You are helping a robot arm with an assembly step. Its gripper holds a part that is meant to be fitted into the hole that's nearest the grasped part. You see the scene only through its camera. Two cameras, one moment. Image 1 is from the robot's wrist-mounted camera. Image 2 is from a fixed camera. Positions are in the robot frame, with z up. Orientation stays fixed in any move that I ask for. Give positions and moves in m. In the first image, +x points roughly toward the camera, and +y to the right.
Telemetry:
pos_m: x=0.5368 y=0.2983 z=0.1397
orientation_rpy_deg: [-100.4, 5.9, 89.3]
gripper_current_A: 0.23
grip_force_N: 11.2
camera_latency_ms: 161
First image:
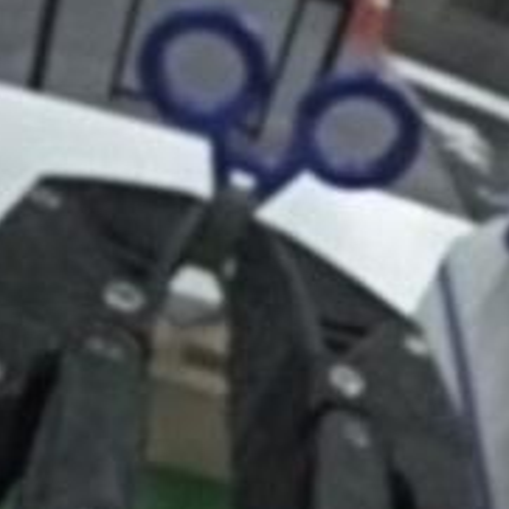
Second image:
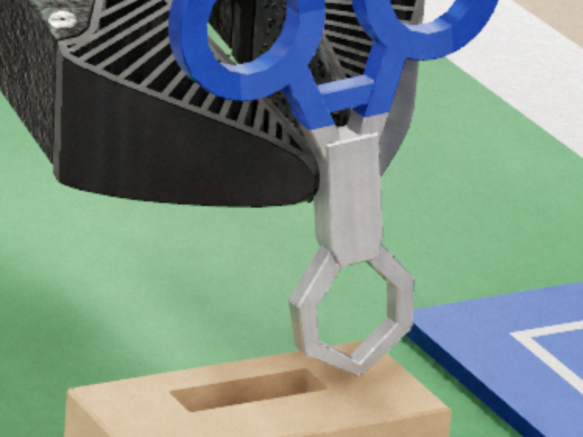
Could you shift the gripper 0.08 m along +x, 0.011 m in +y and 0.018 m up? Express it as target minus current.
x=0.0800 y=0.0110 z=0.0180
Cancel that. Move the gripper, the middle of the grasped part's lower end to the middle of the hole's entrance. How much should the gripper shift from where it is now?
x=0.0065 y=0.0174 z=-0.0037
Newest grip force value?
11.2 N
